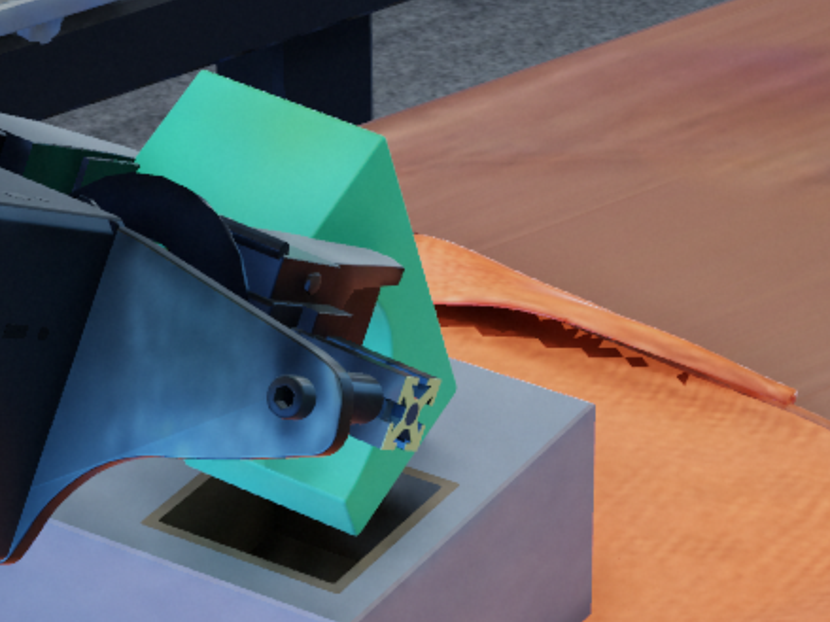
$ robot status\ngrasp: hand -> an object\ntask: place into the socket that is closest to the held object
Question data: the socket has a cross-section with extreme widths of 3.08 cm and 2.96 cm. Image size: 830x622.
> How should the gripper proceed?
Tilt the object's upper end 10° right and 22° away from the camera, pivoting on its lower end. Shift the object 3.4 mm left and 4.8 mm towards the camera. Then slide it straight in.
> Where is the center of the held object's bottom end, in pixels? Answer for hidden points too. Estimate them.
(322, 428)
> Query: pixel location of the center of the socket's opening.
(300, 503)
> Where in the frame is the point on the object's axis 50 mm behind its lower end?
(252, 221)
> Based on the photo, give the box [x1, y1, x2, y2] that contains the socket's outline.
[157, 427, 442, 584]
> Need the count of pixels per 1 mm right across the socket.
6.8
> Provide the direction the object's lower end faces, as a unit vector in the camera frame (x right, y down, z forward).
[0.18, 0.57, 0.80]
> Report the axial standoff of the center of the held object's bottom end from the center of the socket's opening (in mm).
10.0 mm
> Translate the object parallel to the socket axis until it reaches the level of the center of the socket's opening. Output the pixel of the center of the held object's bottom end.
(323, 485)
